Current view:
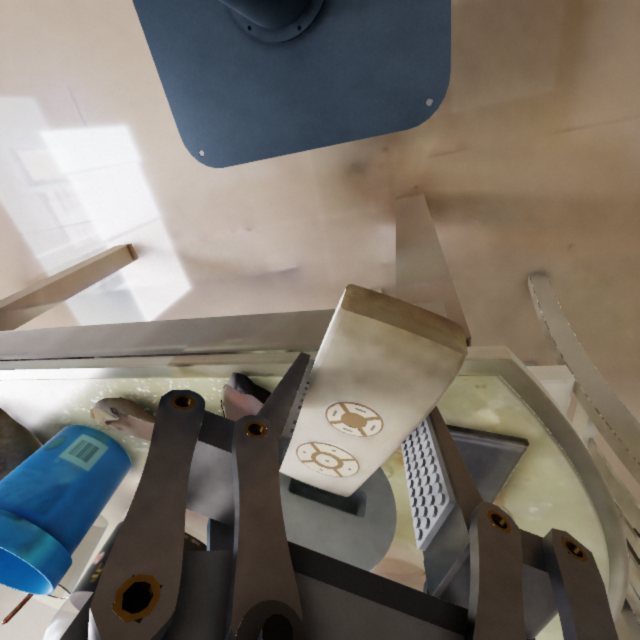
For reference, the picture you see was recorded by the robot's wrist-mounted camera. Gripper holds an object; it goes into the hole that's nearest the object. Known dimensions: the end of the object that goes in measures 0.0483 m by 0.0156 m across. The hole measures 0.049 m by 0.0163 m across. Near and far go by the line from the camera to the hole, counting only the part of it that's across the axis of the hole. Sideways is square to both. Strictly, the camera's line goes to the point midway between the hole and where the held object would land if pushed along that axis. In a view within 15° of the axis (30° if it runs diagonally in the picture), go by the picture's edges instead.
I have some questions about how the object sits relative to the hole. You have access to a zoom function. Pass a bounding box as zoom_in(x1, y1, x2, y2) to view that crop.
zoom_in(120, 220, 500, 600)
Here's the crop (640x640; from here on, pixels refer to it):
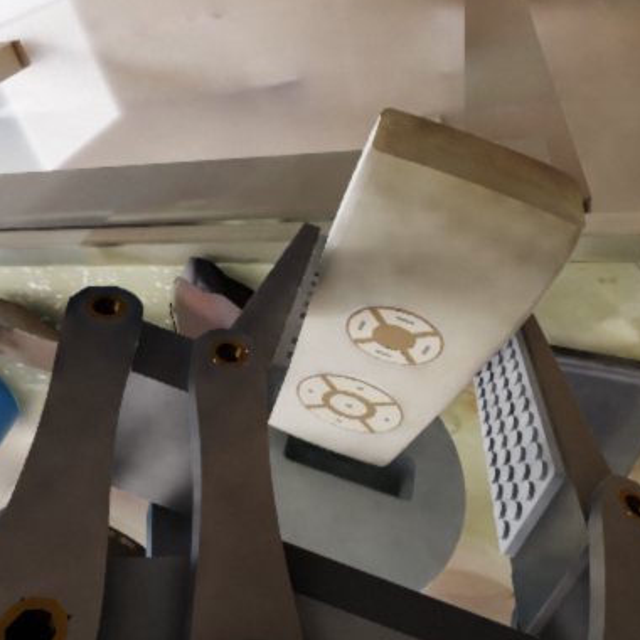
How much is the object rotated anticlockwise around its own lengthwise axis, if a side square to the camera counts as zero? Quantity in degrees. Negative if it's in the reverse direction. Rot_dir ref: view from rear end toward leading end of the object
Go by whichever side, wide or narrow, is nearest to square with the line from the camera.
+15.6
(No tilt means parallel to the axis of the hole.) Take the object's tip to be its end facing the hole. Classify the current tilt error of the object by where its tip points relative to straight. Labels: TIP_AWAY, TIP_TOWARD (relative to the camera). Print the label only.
TIP_AWAY
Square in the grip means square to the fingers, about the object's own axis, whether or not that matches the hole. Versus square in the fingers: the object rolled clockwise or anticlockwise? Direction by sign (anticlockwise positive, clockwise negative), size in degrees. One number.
-0.2
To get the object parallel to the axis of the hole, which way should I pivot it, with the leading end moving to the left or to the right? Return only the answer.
Right
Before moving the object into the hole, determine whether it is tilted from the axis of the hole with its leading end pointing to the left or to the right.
Left
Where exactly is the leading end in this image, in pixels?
(325, 429)
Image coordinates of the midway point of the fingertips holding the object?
(401, 300)
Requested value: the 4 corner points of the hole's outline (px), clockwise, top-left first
(293, 416), (416, 459), (412, 503), (281, 457)
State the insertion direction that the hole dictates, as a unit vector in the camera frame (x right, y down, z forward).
[-0.26, 0.79, 0.55]
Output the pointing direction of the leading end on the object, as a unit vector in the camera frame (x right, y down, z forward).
[-0.26, 0.71, 0.65]
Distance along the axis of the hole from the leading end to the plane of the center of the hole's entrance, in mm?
10.0 mm
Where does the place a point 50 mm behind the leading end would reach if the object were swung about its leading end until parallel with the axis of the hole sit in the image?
(364, 343)
